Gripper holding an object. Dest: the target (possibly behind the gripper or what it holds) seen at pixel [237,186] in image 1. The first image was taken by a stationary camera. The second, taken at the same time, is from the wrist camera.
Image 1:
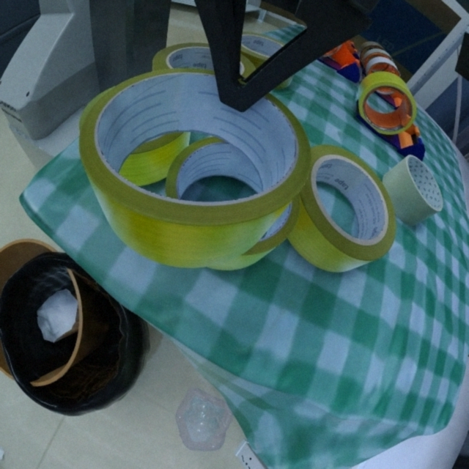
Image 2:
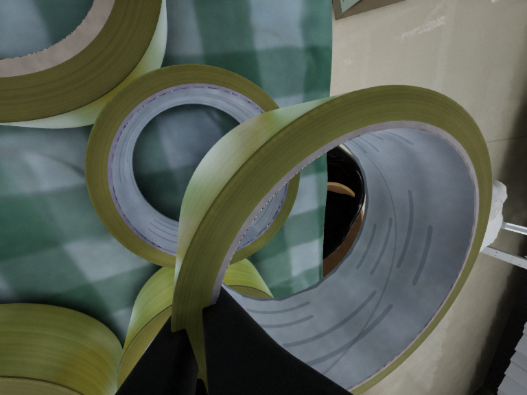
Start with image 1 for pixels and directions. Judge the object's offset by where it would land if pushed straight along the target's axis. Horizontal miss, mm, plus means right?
-26.1 mm
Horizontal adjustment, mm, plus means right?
26.1 mm
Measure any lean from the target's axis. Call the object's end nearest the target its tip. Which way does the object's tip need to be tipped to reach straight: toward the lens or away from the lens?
Away from the lens, by 4°.
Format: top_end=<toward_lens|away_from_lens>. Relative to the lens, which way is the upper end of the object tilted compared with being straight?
top_end=away_from_lens
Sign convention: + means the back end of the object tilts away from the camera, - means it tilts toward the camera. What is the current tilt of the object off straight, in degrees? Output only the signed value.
+4
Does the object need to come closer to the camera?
No.
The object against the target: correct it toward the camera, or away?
away
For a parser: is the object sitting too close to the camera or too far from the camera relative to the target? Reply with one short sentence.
It is too close to the camera.
